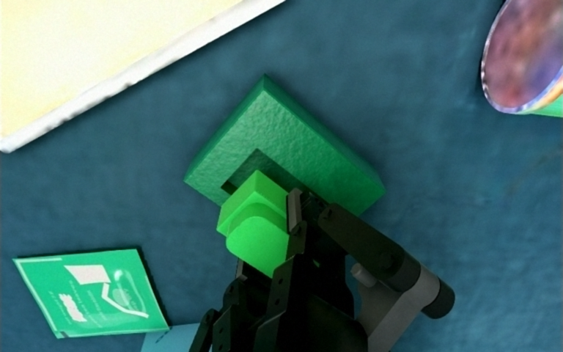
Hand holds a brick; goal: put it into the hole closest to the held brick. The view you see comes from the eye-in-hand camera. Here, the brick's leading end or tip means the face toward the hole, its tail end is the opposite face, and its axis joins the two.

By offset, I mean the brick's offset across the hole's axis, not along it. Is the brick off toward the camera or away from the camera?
away from the camera
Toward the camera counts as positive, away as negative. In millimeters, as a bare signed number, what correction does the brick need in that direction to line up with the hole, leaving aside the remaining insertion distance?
2.8
